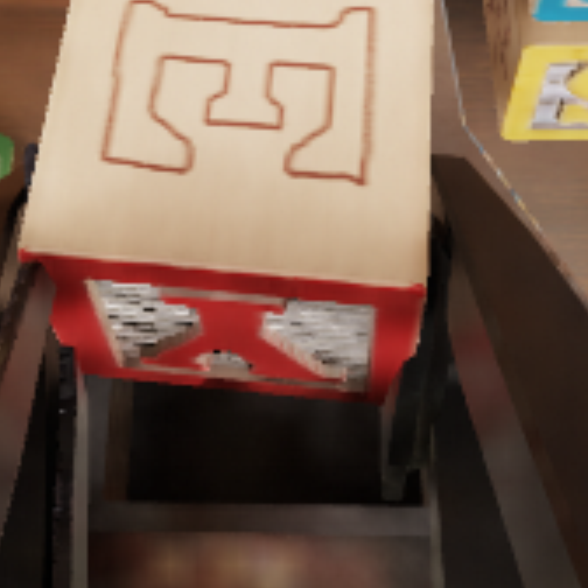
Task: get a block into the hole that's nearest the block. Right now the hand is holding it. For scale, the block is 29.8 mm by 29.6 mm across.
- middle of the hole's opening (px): [269, 331]
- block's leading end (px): [254, 228]
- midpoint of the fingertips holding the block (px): [247, 207]
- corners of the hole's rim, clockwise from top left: [126, 181], [416, 181], [438, 506], [102, 501]
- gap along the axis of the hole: 10 mm
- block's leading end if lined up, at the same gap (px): [267, 296]
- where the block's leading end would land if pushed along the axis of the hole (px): [257, 265]
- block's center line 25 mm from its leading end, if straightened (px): [243, 110]
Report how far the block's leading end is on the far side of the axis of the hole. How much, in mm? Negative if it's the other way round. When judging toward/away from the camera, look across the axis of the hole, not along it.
7
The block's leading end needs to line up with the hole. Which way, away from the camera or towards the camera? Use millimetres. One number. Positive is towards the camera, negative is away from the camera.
7
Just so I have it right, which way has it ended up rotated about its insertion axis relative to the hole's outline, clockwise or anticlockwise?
Clockwise
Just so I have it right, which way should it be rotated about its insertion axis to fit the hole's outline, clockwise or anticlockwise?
Anticlockwise
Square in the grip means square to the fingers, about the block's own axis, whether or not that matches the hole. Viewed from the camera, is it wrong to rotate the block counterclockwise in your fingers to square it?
No
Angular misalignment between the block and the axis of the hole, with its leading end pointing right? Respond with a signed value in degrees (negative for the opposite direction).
0
